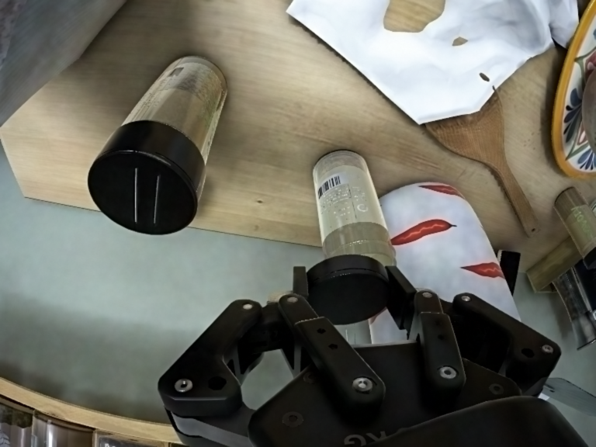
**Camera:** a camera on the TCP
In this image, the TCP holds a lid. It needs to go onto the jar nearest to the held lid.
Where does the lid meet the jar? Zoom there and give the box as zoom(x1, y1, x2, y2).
zoom(240, 190, 420, 370)
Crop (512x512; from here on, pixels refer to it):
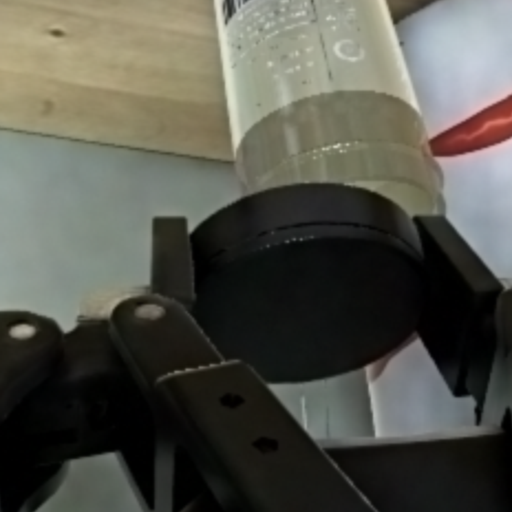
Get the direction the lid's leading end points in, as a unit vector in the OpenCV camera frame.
[-0.02, -0.63, 0.77]
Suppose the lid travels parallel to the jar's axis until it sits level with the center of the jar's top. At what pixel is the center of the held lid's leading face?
(290, 217)
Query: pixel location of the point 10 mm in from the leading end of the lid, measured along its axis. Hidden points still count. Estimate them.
(304, 307)
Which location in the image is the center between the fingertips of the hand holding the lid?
(295, 255)
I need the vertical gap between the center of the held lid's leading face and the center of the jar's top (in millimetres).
12.0
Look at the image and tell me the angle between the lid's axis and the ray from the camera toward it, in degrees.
52.5
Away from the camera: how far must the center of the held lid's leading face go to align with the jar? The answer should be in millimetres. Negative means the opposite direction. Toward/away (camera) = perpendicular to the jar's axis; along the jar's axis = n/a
11.2
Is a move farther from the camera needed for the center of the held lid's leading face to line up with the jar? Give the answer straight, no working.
yes
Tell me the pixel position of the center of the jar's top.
(347, 232)
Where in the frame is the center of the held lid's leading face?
(298, 268)
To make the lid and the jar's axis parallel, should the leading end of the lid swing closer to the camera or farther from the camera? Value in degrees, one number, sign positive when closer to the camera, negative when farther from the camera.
11.7
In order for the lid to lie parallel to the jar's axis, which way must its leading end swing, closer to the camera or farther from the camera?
closer
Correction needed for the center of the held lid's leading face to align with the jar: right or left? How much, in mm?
11.6 mm right
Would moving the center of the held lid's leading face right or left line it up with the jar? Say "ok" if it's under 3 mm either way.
right
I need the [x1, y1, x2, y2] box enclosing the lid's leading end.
[174, 181, 419, 336]
